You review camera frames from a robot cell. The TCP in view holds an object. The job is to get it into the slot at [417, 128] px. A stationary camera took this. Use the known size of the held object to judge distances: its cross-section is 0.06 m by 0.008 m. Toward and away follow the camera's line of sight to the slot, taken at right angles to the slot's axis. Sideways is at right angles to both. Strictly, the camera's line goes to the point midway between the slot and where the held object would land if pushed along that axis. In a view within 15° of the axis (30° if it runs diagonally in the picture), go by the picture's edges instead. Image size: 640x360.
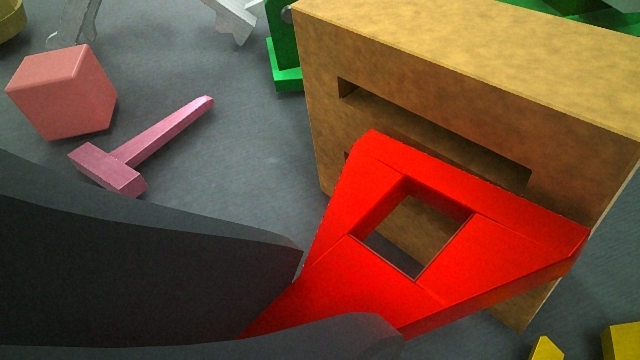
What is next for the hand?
Swing the object's tail end 3° toward the top of the picture and 6° toward the viewer, pivoting on its leading end. Turn it 6° clockwise, as seen from its tail end. Shift the object 17.1 mm toward the top of the picture and 2.7 mm away from the viewer. Then slide it straight in.

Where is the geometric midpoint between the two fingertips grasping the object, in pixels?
(320, 320)

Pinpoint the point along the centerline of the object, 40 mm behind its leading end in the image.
(354, 293)

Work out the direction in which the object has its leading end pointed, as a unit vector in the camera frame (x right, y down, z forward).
[0.71, -0.64, 0.31]

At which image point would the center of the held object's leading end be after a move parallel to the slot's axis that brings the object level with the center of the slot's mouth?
(468, 171)

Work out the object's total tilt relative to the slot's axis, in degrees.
7°
